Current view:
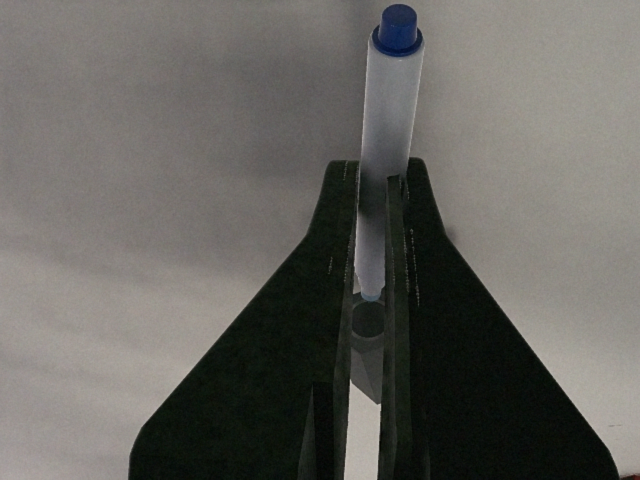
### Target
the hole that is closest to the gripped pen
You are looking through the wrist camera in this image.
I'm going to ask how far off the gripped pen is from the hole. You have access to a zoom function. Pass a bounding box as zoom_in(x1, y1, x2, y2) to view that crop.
zoom_in(260, 210, 410, 360)
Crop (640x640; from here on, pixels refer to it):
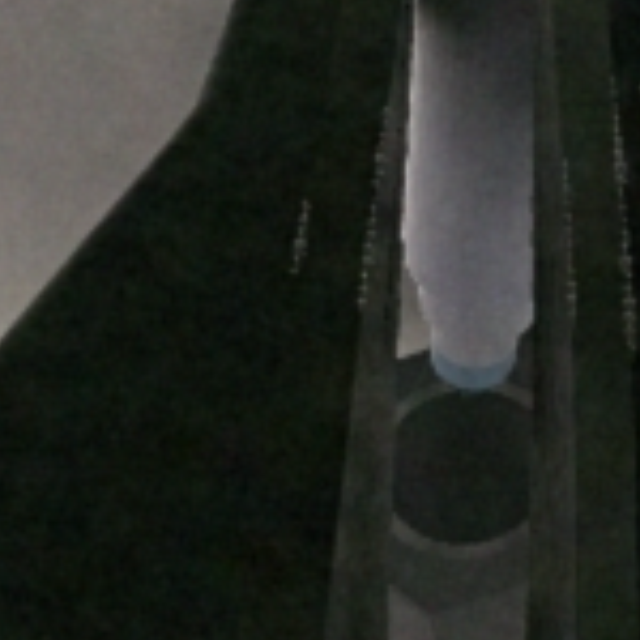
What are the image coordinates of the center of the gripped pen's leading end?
(469, 385)
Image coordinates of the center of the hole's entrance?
(466, 465)
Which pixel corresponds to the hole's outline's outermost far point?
(446, 392)
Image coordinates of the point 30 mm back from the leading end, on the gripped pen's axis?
(498, 108)
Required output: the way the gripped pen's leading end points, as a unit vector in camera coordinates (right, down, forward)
[0.01, 0.55, 0.83]
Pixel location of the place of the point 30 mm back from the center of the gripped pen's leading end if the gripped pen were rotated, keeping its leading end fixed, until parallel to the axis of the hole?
(394, 108)
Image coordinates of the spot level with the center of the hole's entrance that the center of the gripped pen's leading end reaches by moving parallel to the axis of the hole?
(476, 413)
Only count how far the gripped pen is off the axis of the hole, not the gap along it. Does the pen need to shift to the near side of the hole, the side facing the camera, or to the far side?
near
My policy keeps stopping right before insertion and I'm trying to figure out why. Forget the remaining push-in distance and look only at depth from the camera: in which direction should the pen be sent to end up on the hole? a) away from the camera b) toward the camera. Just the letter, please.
b
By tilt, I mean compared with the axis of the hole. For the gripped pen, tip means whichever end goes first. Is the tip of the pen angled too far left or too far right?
Too far left
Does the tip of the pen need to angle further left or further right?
Further right
